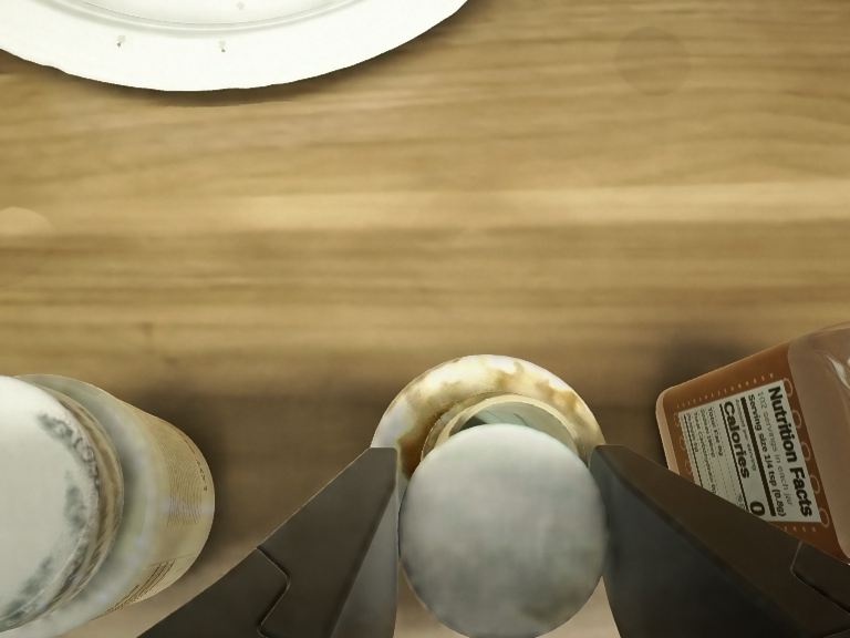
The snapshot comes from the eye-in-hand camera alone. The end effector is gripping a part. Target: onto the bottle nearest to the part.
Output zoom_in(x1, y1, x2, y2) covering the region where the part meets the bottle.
zoom_in(270, 248, 660, 638)
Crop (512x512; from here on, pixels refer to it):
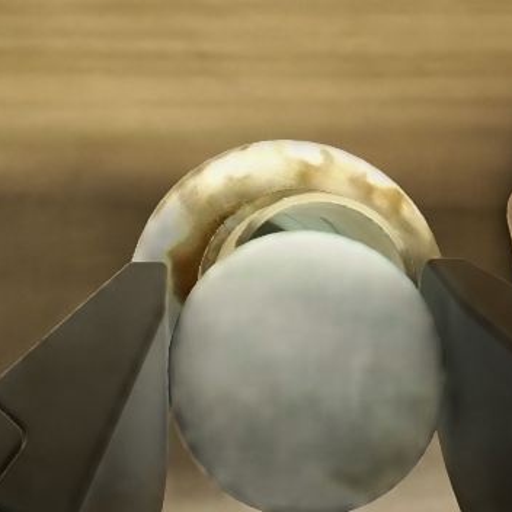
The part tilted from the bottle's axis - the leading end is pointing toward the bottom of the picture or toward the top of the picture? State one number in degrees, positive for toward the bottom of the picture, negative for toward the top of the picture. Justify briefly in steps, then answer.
Leading end at (297, 375)
10 mm back along its center line: (306, 368)
If it were straight, that would be at (314, 378)
The difference has a component of 9.7 px toward the top of the picture
At about 10.92 px/mm, that's 9.7 / 10.92 = 0.9 mm
Its tail end leans asin(0.9 / 10) = 5° that way, so its leading end points toward the bottom of the picture
Answer: +5
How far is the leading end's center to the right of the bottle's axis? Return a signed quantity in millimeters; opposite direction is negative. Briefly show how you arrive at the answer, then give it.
Leading end at (297, 375), bottle at (321, 289)
Gap along the axis ≈ 3.9 mm
Pushed straight on, it lands at (291, 374)
Its miss has a component of 32.6 px to the left
Scale that way ≈ 9.11 px/mm
Offset = 32.6 / 9.11 = 3.6 mm
Answer: -3.6
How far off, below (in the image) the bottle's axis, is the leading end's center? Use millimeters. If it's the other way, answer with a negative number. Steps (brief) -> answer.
Leading end at (297, 375), bottle at (321, 289)
Gap along the axis ≈ 3.9 mm
Pushed straight on, it lands at (291, 374)
Its miss has a component of 84.4 px toward the bottom of the picture
Scale that way ≈ 9.44 px/mm
Offset = 84.4 / 9.44 = 8.9 mm
Answer: +8.9
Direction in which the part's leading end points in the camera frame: [0.00, 0.32, 0.95]
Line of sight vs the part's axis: 6 degrees
